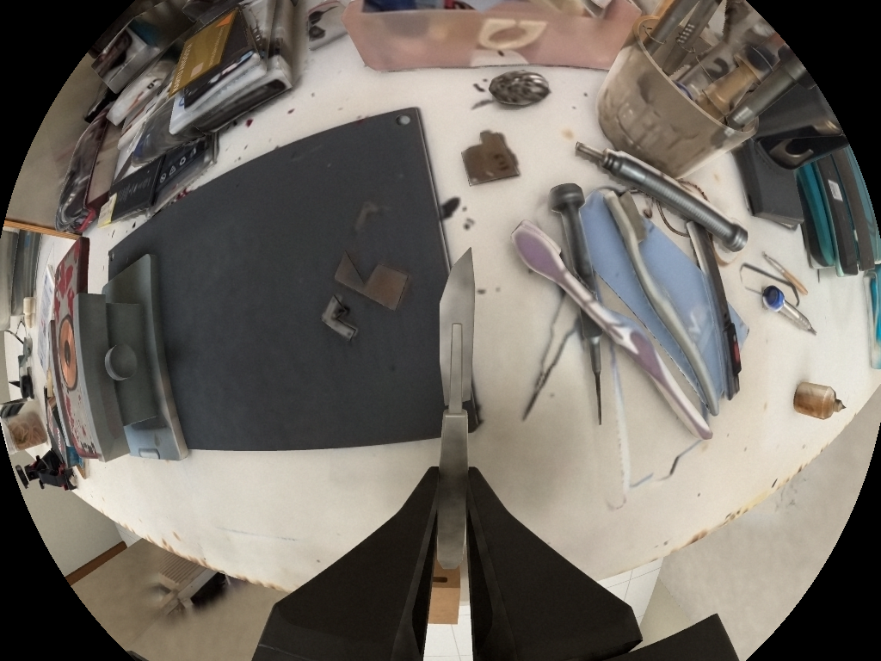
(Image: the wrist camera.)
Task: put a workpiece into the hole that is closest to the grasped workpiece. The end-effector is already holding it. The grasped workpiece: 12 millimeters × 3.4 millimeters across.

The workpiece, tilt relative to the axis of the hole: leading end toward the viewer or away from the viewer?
away

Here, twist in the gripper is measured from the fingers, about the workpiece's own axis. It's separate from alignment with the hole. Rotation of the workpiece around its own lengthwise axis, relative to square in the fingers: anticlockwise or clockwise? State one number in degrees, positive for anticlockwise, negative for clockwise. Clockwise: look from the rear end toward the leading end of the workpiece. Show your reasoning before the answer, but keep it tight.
Across its leading end, its midline runs from (442,567) to (456,567)
Square in the fingers, that would run from (442,566) to (456,567)
So it's rolled about 1° anticlockwise
Answer: 1

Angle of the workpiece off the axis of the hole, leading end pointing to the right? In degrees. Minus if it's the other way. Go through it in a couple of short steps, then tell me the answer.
Leading end at (449,567)
50 mm back along its center line: (451,513)
If it were straight, that would be at (452,487)
The difference has a component of 1.3 px to the left
At about 2.46 px/mm, that's 1.3 / 2.46 = 0.5 mm
Its rear end leans asin(0.5 / 50) = 1° that way, so its leading end points to the right
Answer: 1

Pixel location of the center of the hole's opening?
(435,579)

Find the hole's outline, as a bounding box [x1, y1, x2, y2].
[422, 576, 447, 582]

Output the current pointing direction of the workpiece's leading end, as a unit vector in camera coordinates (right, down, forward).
[0.00, 0.94, 0.35]

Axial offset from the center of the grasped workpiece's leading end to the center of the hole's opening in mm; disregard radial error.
10.7 mm

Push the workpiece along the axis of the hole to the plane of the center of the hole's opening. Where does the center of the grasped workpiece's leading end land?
(449,580)
